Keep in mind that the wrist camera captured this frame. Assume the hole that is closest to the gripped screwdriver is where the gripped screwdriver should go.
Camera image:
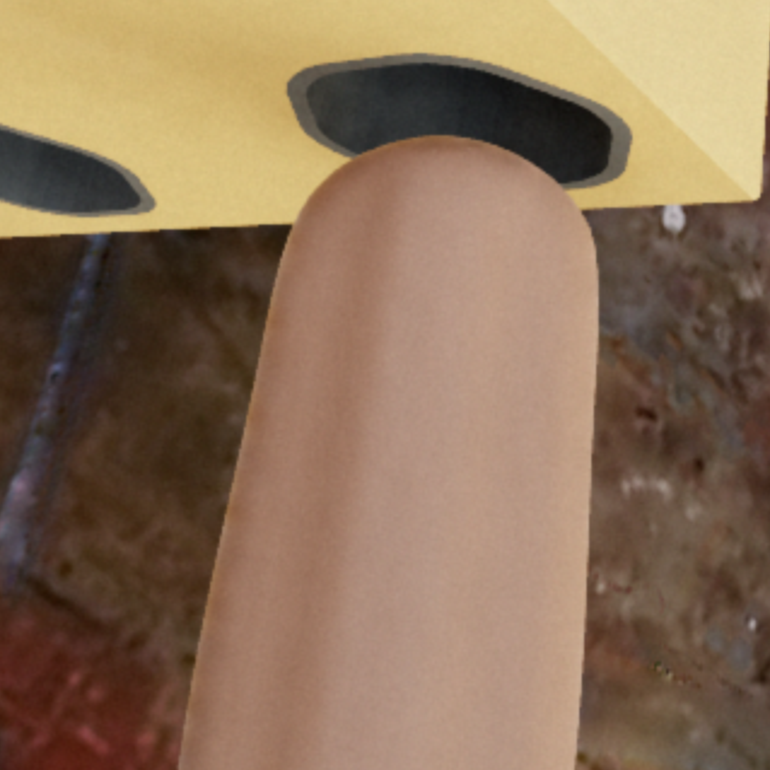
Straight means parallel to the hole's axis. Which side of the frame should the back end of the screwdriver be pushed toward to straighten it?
Left

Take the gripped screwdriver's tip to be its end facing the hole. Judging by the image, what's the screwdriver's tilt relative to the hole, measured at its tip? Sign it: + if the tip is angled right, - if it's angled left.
-2°

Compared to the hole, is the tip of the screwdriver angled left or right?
Left.

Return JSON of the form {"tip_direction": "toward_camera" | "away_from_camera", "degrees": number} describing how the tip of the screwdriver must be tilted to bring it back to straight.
{"tip_direction": "toward_camera", "degrees": 11}
